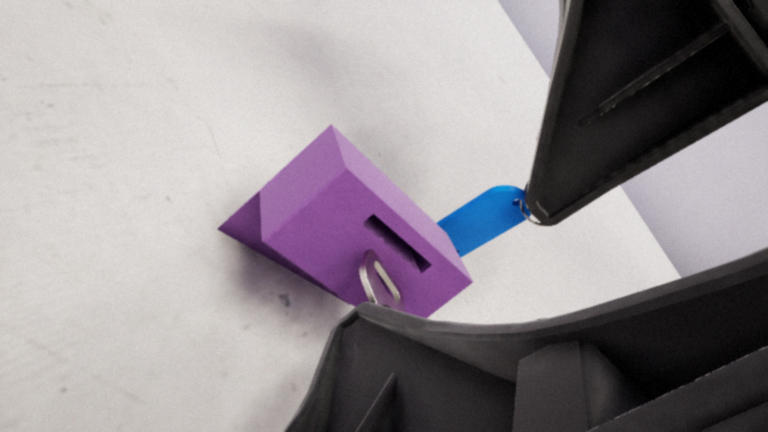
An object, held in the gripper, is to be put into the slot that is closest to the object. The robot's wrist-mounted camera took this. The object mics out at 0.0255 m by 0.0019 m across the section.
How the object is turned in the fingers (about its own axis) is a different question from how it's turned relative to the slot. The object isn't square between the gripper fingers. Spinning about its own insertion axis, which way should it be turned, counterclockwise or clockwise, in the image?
counterclockwise

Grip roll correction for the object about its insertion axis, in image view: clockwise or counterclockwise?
counterclockwise

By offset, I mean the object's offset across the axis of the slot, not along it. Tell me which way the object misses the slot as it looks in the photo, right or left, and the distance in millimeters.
Left, 6.4 millimeters

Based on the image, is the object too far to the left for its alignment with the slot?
Yes

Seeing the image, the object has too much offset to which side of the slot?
The left

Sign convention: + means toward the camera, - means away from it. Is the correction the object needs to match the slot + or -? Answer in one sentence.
The correction is +.

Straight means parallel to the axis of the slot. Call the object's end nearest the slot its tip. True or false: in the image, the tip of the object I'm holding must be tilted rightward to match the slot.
False

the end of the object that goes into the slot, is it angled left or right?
right

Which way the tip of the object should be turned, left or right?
It should be turned to the left.

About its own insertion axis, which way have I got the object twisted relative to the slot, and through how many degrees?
Clockwise, through 12 degrees.

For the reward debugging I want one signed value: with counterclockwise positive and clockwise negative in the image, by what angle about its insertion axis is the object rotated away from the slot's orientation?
-12°

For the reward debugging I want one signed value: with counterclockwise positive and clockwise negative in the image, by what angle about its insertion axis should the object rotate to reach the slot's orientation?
12°
